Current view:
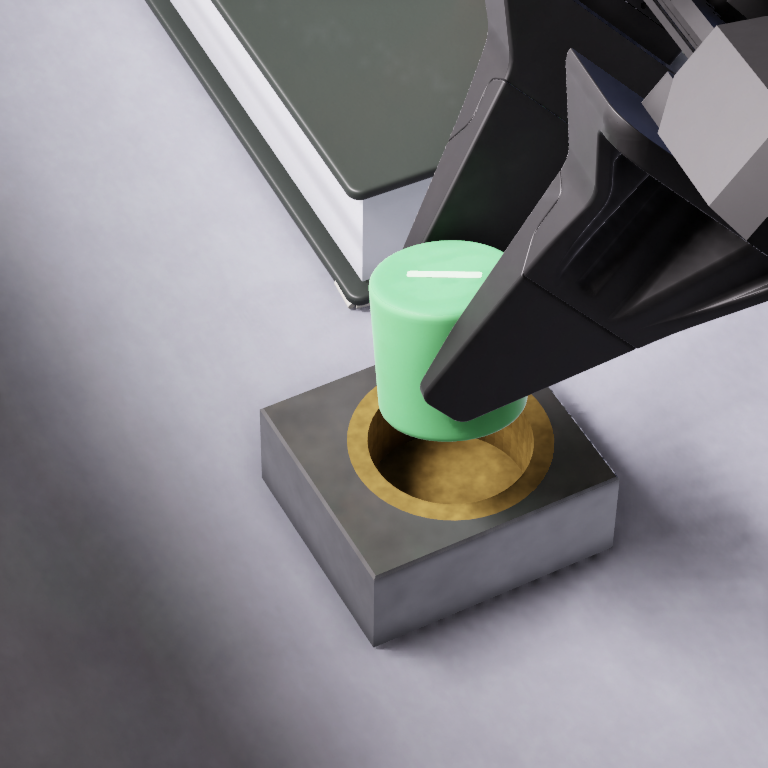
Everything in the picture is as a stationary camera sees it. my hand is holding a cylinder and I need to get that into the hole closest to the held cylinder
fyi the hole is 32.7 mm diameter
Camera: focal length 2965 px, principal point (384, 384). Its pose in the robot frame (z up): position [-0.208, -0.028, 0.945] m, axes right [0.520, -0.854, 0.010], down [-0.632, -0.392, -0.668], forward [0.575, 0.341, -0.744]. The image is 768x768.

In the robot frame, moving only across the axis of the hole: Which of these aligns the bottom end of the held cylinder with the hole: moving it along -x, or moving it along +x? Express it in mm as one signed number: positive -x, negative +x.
-6
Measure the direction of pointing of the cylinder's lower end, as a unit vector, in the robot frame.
[-0.19, -0.21, -0.96]
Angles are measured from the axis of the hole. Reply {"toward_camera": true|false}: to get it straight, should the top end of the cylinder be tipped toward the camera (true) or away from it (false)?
{"toward_camera": true}
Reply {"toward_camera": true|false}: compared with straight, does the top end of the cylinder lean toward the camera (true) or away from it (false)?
{"toward_camera": false}
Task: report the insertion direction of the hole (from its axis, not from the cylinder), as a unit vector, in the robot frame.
[0.00, 0.00, -1.00]
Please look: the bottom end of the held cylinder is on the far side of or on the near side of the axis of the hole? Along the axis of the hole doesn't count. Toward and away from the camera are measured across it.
Near side
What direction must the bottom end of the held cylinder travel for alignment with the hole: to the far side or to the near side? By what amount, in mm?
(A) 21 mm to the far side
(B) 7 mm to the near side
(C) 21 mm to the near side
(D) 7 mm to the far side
D
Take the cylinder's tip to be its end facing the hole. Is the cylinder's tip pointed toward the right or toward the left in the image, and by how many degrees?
Toward the right, 5°
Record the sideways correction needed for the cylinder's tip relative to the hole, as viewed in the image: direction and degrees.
Left, 5°
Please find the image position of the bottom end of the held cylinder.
(453, 403)
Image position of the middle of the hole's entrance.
(450, 440)
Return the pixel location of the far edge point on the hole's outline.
(453, 378)
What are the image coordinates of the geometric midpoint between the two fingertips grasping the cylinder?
(424, 371)
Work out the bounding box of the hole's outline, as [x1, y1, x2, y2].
[367, 378, 533, 504]
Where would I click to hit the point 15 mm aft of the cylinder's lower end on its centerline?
(448, 336)
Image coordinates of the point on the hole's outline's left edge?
(367, 436)
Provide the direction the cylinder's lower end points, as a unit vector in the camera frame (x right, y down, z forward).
[0.07, 0.84, 0.53]
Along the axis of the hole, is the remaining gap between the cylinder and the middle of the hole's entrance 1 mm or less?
No
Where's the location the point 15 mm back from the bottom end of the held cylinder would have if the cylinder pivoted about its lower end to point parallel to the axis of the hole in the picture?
(455, 350)
